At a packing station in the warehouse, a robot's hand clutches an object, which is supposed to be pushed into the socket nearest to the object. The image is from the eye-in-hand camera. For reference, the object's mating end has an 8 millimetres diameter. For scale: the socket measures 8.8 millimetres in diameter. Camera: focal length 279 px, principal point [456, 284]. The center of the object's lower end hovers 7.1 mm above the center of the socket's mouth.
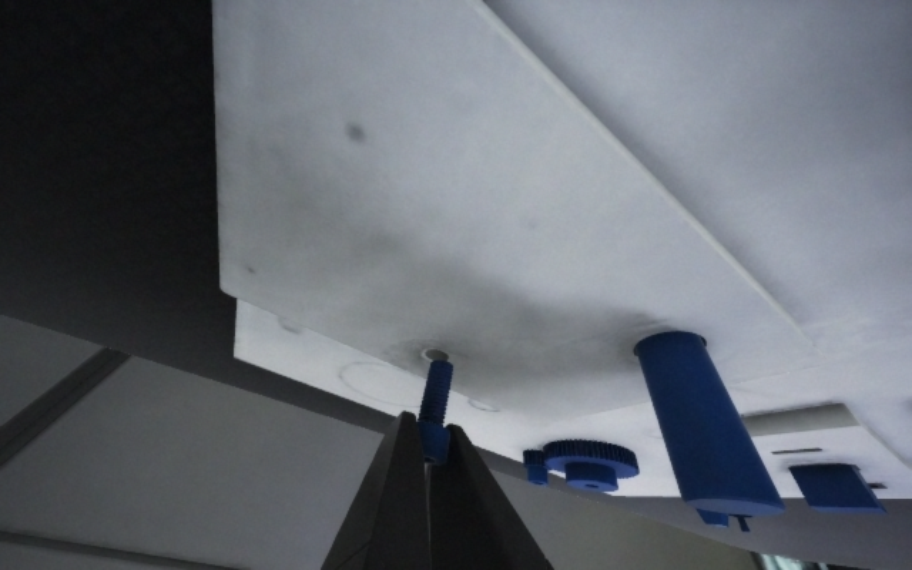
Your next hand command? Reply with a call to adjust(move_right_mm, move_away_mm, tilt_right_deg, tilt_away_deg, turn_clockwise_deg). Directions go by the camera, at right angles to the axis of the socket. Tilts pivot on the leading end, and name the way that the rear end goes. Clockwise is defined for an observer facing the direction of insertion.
adjust(-2.6, 7.8, 0, 0, 0)

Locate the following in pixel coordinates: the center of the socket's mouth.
[436, 356]

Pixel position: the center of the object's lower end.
[442, 365]

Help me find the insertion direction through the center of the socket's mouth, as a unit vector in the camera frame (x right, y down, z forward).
[0.16, -0.73, 0.67]

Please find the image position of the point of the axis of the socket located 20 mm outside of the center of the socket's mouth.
[424, 410]

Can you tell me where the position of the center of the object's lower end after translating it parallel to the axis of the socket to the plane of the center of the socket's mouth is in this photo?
[445, 347]

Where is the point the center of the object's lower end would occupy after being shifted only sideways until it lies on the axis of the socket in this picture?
[432, 373]
